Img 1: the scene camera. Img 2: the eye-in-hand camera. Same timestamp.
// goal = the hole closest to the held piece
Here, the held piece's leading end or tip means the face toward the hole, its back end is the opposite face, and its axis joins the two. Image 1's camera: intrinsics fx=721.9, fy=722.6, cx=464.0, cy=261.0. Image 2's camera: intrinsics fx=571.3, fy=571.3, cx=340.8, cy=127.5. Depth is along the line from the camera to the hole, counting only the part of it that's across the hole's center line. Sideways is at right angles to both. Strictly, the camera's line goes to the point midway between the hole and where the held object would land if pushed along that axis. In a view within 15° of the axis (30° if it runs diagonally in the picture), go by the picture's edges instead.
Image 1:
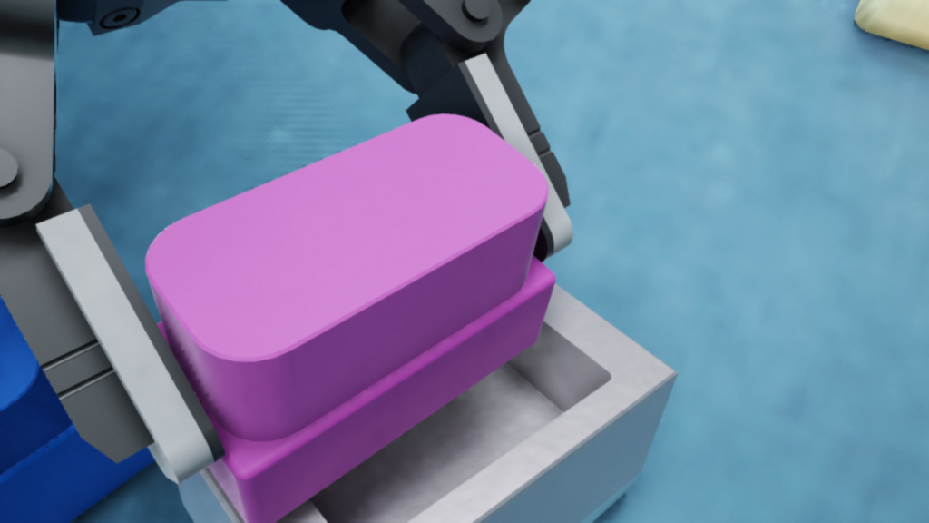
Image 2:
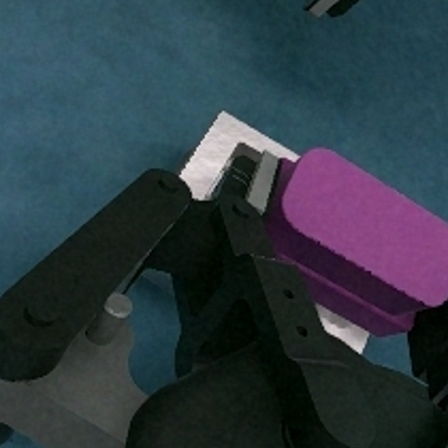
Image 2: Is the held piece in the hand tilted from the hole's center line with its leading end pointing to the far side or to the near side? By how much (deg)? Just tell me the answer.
Near side, 9°
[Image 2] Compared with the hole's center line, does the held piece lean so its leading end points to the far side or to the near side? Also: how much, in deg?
Near side, 9°
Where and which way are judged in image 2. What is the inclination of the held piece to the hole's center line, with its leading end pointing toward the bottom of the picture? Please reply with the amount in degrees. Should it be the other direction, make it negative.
1
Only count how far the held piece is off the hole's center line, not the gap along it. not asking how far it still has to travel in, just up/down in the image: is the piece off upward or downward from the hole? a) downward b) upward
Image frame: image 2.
a
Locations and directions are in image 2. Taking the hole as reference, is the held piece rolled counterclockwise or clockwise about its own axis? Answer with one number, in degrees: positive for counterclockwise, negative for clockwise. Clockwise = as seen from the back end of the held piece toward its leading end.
1
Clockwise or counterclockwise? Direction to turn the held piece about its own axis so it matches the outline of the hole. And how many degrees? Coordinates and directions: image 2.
Clockwise, 1°
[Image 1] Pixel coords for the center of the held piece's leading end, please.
(363, 366)
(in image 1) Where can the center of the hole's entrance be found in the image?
(445, 400)
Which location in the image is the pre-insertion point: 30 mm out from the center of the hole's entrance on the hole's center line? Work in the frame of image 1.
(455, 283)
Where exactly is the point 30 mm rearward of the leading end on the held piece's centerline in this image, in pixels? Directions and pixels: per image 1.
(364, 255)
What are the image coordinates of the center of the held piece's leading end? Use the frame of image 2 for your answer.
(321, 255)
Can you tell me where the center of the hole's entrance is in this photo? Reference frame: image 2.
(294, 220)
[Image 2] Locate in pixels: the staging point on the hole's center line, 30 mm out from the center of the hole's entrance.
(318, 202)
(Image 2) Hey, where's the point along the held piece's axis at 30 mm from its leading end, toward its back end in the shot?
(363, 233)
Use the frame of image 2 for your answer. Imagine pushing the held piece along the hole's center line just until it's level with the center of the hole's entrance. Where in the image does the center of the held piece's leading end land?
(313, 259)
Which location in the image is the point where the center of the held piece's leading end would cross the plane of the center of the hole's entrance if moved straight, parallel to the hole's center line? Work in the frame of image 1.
(364, 402)
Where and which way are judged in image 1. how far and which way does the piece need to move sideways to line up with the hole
15.8 mm right
